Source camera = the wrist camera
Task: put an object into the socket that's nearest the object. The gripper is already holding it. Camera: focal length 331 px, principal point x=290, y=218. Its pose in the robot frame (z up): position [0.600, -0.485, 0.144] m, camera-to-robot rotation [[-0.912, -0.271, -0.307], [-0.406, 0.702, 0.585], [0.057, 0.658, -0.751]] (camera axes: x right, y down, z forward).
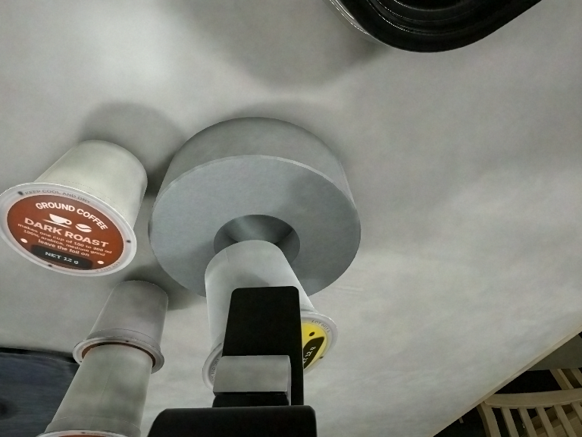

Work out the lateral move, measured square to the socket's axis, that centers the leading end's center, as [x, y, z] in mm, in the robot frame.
[-3.3, -5.7, 0.0]
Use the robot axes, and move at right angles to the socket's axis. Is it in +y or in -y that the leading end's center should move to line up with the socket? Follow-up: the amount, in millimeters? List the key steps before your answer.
Move right ≈ 4.9 mm, along [-0.95, -0.31, 0.00]
Move away from the camera ≈ -4.4 mm, along [-0.31, 0.95, 0.00]
y: 4.9 × -0.31 + -4.4 × 0.95 = -5.7 mm
So: -y, 5.7 mm
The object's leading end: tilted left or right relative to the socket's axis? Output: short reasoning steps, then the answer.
Leading end at x=245, y=269
10 mm back along its center line: x=251, y=285
If it were straight, that would be at x=244, y=287
The difference has a component of 6.3 px right
At about 2.31 px/mm, that's 6.3 / 2.31 = 2.7 mm
Its rear end leans asin(2.7 / 10) = 16° that way, so its leading end points left
So: left
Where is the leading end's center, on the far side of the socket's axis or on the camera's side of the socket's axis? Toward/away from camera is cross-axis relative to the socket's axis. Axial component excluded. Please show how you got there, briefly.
Leading end at x=245, y=269, socket at x=257, y=247
Gap along the axis ≈ 10.0 mm
Pushed straight in, it lands at x=246, y=253
Its miss has a component of 6.4 px away from the camera
Scale that way ≈ 1.45 px/mm
Offset = 6.4 / 1.45 = 4.4 mm
So: far side
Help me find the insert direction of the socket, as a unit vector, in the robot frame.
[0.00, 0.00, -1.00]
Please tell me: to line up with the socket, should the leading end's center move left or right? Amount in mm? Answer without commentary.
right, 4.9 mm
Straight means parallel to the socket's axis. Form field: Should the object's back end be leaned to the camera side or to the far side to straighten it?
The back end should be leaned 3° to the far side.
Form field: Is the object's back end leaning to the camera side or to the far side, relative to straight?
The back end leans 3° to the camera side.
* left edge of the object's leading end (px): x=204, y=276
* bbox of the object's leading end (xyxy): [204, 238, 284, 296]
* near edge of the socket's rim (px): x=259, y=214
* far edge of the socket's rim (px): x=255, y=274
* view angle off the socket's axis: 46°
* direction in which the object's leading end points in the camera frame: [-0.33, -0.61, 0.72]
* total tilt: 16°
